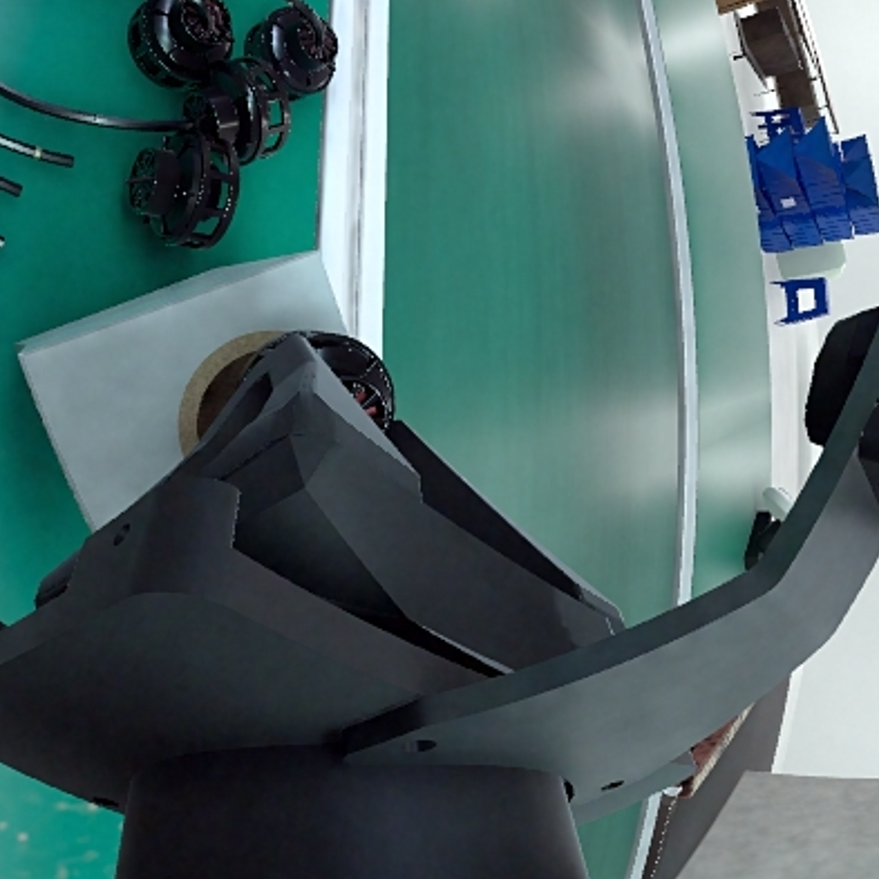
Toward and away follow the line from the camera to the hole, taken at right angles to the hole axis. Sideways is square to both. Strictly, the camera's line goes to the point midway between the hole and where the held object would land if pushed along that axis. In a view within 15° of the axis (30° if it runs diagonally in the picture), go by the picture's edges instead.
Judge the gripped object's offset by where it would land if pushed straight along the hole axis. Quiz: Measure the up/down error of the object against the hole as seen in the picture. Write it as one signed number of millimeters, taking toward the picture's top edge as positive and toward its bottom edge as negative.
+9.3 mm
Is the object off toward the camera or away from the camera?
away from the camera
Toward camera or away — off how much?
3.7 mm away from the camera.
